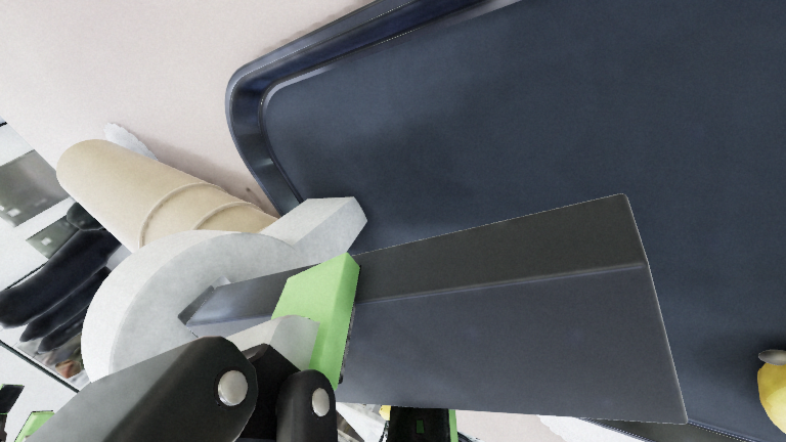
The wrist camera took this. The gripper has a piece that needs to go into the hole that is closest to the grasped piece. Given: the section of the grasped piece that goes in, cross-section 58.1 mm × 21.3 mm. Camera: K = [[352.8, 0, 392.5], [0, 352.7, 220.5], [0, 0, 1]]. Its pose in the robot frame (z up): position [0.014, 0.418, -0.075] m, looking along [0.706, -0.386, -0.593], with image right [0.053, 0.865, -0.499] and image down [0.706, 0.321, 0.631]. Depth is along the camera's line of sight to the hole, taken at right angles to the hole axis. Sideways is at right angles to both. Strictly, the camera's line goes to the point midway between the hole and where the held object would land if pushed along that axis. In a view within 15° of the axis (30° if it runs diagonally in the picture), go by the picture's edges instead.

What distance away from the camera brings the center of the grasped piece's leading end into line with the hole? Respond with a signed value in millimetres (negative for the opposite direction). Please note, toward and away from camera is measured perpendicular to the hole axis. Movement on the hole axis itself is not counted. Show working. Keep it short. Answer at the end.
Leading end at [249, 344], hole at [242, 339]
Gap along the axis ≈ 11.2 mm
Pushed straight in, it lands at [237, 339]
Its miss has a component of 4.7 px toward the camera
Scale that way ≈ 1.84 px/mm
Offset = 4.7 / 1.84 = 2.6 mm
Answer: 2.6

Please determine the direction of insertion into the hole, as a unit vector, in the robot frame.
[0.40, -0.92, 0.00]

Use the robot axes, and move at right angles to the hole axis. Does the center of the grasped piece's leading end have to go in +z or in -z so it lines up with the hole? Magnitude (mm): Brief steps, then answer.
Move down in the image ≈ -1.0 mm, along [0.25, 0.11, 0.96]
Move away from the camera ≈ 2.6 mm, along [0.88, 0.39, -0.27]
z: -1.0 × 0.96 + 2.6 × -0.27 = -1.7 mm
Answer: -z, 1.7 mm

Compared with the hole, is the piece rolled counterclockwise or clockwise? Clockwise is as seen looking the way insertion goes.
counterclockwise

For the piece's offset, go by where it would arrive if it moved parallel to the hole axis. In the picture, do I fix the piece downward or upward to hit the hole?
Fix it upward in the picture.

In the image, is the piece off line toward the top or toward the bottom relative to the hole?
Toward the bottom

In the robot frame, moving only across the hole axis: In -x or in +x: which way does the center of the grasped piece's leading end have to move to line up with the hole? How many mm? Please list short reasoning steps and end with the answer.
Move down in the image ≈ -1.0 mm, along [0.25, 0.11, 0.96]
Move away from the camera ≈ 2.6 mm, along [0.88, 0.39, -0.27]
x: -1.0 × 0.25 + 2.6 × 0.88 = 2.0 mm
Answer: +x, 2.0 mm

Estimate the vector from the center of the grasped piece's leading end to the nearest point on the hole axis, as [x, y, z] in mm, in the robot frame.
[2.0, 0.9, -1.6]

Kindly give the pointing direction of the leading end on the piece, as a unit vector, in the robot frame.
[0.49, -0.84, 0.24]

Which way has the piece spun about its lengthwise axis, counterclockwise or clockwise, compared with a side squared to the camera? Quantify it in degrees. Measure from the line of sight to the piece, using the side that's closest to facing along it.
clockwise, 36°

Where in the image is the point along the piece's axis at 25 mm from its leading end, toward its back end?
[286, 342]

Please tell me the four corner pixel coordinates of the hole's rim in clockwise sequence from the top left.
[174, 317], [222, 274], [294, 355], [261, 398]

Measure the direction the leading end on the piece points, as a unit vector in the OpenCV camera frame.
[-0.82, 0.23, 0.53]

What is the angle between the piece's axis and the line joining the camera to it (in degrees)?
34°

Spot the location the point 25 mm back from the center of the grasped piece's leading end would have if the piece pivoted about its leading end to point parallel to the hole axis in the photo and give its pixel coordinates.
[281, 359]

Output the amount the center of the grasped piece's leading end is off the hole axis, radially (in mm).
2.7 mm
